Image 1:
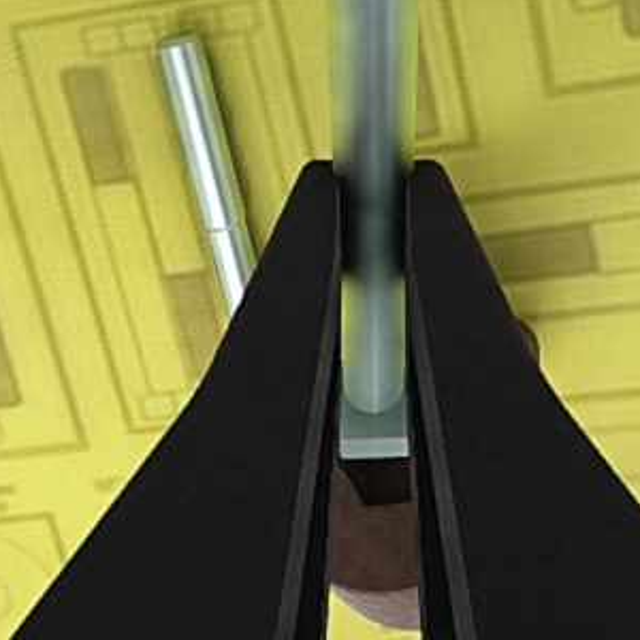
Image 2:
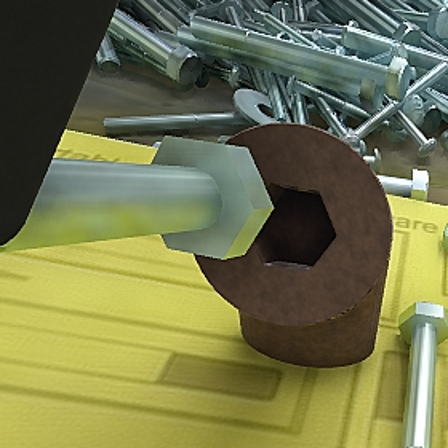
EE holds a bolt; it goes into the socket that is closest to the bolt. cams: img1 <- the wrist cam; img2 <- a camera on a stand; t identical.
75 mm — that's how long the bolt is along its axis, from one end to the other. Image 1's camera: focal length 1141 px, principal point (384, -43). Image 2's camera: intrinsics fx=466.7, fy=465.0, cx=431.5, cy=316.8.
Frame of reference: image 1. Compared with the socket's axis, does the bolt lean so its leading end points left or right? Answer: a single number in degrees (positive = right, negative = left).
-14.0
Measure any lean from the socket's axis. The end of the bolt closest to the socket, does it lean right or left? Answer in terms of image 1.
It leans left.
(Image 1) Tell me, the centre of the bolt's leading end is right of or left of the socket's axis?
right
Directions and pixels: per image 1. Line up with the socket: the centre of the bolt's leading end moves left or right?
left
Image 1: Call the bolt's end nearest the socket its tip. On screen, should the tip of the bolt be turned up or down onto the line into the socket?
up
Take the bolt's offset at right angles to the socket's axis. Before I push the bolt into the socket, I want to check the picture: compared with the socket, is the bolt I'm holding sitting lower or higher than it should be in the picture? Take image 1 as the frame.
lower
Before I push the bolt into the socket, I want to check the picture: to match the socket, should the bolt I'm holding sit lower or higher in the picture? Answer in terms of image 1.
higher
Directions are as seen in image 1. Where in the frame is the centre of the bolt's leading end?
(373, 407)
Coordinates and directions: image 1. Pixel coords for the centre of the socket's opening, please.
(387, 448)
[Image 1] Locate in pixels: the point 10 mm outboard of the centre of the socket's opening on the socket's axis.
(369, 422)
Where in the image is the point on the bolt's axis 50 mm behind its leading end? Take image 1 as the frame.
(373, 127)
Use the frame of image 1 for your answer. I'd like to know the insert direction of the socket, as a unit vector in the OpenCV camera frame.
[0.24, 0.65, 0.72]
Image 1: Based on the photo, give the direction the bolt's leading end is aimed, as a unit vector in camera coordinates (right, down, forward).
[0.00, 0.76, 0.65]
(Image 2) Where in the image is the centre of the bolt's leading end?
(223, 198)
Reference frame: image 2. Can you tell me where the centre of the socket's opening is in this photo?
(290, 228)
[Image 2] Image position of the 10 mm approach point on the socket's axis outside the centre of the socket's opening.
(275, 227)
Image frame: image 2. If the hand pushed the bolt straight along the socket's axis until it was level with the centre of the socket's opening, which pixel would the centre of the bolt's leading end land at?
(271, 207)
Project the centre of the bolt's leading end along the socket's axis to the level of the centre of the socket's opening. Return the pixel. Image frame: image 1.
(414, 467)
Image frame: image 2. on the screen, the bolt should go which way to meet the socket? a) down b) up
a
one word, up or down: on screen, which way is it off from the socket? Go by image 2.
up
